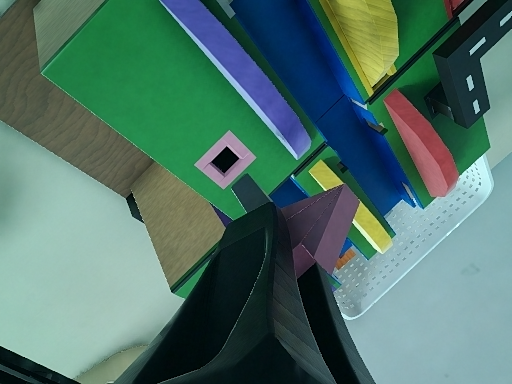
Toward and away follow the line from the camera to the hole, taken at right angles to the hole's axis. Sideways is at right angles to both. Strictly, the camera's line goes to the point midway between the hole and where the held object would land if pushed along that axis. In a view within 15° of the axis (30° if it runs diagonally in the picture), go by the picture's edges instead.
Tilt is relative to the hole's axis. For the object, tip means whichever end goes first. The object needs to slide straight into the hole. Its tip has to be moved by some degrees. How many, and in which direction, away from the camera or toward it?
14 degrees, toward the camera.

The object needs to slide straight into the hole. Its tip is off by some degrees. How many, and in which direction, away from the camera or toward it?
14 degrees, away from the camera.

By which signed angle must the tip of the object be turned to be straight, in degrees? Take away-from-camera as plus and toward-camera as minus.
-14°

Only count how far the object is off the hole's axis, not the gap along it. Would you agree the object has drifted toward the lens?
Yes

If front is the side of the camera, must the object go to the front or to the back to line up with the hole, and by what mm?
To the back, 3.0 mm.

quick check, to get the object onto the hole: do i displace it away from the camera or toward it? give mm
away from the camera, 3.0 mm
